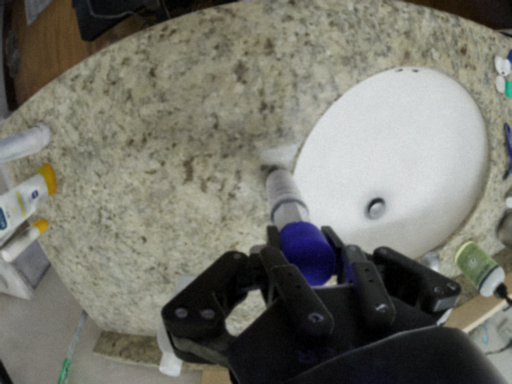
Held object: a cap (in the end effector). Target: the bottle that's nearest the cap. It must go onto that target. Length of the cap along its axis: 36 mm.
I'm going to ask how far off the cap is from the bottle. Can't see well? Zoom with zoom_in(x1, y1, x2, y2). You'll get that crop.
zoom_in(220, 180, 340, 300)
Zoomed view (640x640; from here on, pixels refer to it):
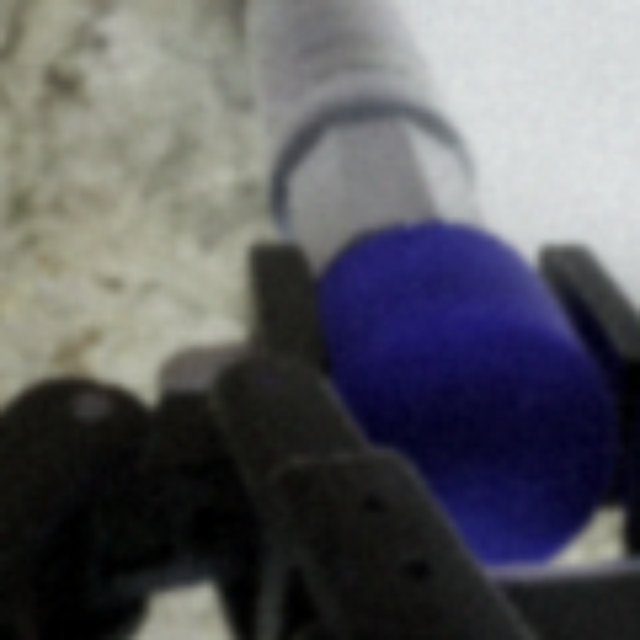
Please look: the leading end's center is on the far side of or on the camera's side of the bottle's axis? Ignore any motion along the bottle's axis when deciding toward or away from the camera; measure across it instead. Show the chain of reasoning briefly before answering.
Leading end at (425, 346), bottle at (405, 308)
Gap along the axis ≈ 12.6 mm
Pushed straight on, it lands at (410, 295)
Its miss has a component of 11.5 px towards the camera
Scale that way ≈ 5.56 px/mm
Offset = 11.5 / 5.56 = 2.1 mm
Final answer: camera's side
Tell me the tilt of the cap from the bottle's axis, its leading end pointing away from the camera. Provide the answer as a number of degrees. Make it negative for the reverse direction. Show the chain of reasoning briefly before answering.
Leading end at (425, 346)
30 mm back along its center line: (470, 459)
If it were straight, that would be at (470, 498)
The difference has a component of 33.5 px towards the camera
At about 6.07 px/mm, that's 33.5 / 6.07 = 5.5 mm
Its rear end leans asin(5.5 / 30) = 11° that way, so its leading end points away from the camera
Final answer: 11
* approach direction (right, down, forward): [-0.02, -0.39, 0.92]
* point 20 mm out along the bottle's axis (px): (430, 394)
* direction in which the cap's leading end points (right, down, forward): [0.01, -0.22, 0.98]
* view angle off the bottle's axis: 36°
